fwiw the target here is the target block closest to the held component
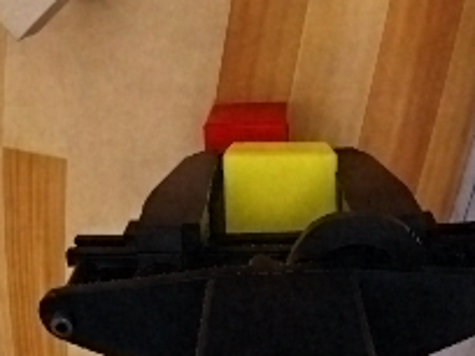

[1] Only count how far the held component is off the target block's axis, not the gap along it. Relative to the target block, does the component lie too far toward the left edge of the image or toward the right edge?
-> It lies too far toward the right edge.
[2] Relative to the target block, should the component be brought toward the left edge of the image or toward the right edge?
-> It should be brought toward the left edge.
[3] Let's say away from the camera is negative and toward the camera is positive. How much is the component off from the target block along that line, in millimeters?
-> +2 mm
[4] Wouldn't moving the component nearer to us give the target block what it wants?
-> No
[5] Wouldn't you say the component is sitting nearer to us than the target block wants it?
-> Yes
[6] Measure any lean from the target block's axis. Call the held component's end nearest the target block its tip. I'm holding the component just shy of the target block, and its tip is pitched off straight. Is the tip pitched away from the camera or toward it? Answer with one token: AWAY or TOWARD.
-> AWAY
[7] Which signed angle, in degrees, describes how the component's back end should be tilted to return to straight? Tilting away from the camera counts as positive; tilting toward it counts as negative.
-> +14.0°
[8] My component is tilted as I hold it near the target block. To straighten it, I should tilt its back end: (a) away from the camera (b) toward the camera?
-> a
